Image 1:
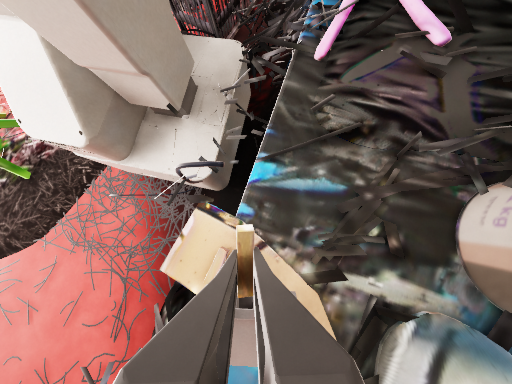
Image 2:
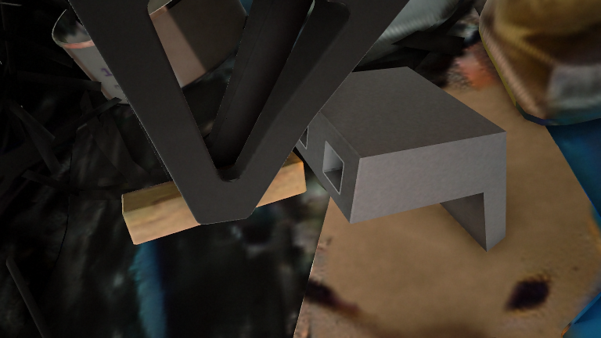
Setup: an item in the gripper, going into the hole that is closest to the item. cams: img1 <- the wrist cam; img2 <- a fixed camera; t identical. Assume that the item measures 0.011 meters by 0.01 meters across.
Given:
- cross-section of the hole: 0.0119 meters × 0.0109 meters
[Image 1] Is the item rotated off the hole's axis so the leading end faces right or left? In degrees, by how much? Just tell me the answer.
right, 1°

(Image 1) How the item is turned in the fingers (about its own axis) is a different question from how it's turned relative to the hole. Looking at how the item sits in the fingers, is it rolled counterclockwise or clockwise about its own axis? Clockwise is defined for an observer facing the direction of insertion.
counterclockwise

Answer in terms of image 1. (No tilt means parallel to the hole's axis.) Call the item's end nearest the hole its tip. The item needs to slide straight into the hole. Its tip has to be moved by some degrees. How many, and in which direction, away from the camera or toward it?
6 degrees, away from the camera.

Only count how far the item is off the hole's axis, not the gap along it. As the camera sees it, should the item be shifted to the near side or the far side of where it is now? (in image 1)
the far side

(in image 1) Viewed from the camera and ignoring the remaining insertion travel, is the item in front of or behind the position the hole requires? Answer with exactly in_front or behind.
in_front

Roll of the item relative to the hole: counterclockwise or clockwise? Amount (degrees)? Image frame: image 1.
counterclockwise, 10°

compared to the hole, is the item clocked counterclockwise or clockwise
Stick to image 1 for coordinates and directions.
counterclockwise
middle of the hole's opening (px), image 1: (245, 301)
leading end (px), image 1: (245, 291)
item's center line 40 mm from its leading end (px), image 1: (245, 239)
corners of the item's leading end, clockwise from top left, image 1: (237, 286), (252, 285), (253, 296), (237, 298)
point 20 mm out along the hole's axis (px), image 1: (245, 279)
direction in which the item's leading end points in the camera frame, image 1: [-0.01, 0.98, 0.19]
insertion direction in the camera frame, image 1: [-0.03, 0.95, 0.30]
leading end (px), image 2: (298, 169)
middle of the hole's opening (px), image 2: (332, 167)
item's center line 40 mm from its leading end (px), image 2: (159, 210)
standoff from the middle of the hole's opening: 11 mm
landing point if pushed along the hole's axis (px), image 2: (333, 163)
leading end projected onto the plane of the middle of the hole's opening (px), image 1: (245, 303)

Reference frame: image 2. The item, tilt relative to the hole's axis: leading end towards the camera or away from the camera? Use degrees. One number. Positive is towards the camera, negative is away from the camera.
3

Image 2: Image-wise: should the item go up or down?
Down

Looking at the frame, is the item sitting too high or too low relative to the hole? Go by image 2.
Too high
